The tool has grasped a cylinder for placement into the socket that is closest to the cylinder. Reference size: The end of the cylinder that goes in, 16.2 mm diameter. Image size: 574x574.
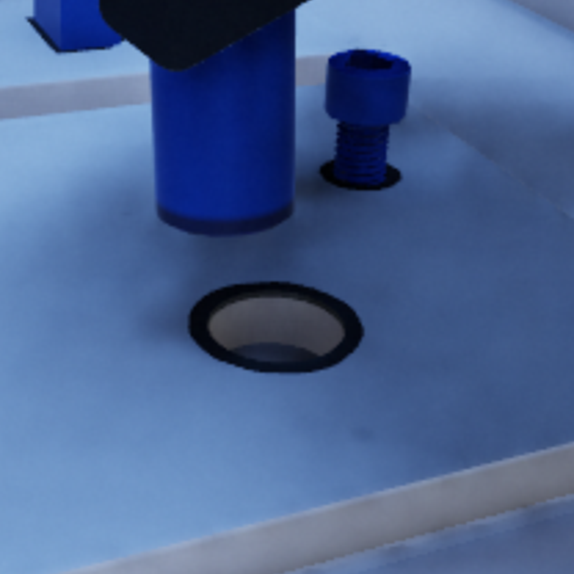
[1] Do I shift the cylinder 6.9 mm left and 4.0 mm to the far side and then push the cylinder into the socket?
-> No. That move goes the wrong way. Tilt the cylinder's rear end 3.4° right and 4.5° to the near side, pivoting on its lower end. Shift the cylinder 6.9 mm right and 4.0 mm to the far side. Then guide it straight in.
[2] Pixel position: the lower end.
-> (225, 211)
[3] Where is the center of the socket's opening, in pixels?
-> (276, 324)
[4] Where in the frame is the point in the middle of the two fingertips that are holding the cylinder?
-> (162, 32)
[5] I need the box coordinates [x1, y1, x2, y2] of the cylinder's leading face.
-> [156, 187, 294, 238]
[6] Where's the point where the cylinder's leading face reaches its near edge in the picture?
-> (222, 238)
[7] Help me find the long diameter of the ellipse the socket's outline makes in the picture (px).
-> 136 px
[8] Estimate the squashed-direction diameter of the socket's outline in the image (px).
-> 71 px
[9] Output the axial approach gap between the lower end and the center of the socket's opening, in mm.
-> 17.4 mm
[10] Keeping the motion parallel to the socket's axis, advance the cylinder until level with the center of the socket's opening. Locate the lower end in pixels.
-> (220, 339)
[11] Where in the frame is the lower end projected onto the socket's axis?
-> (284, 199)
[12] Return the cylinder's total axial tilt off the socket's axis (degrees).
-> 5.6°
